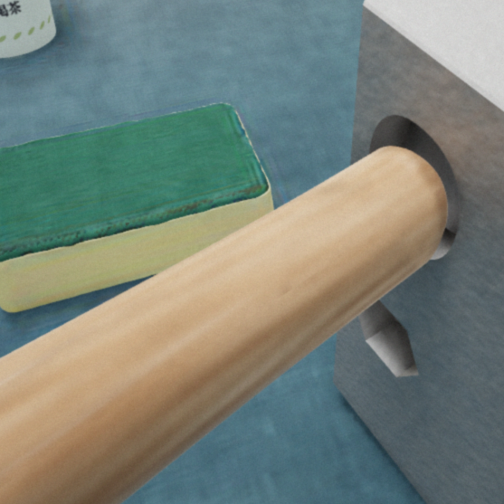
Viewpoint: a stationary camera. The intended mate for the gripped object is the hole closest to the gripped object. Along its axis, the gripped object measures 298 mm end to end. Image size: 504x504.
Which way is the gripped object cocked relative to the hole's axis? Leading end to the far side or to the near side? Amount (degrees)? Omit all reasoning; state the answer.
far side, 16.4°
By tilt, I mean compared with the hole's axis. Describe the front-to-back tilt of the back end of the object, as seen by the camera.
Leaning toward the camera
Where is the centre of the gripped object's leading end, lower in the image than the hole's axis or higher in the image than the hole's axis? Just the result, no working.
lower
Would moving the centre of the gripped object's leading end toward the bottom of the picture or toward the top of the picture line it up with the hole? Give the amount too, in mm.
up, 2 mm
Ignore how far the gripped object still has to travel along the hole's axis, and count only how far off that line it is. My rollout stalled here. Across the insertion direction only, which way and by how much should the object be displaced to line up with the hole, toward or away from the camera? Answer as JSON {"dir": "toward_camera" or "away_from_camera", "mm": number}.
{"dir": "away_from_camera", "mm": 2}
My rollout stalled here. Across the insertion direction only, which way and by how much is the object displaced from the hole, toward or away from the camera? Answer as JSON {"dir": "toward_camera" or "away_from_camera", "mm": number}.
{"dir": "toward_camera", "mm": 2}
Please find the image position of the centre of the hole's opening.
[410, 190]
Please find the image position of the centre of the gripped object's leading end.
[403, 206]
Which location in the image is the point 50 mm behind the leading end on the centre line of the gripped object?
[193, 346]
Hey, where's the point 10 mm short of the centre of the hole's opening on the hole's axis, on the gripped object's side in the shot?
[370, 211]
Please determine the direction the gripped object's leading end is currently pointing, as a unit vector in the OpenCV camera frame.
[0.61, -0.35, 0.71]
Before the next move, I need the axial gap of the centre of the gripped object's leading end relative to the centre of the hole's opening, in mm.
4 mm
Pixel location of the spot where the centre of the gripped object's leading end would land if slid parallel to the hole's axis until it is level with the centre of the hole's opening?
[419, 197]
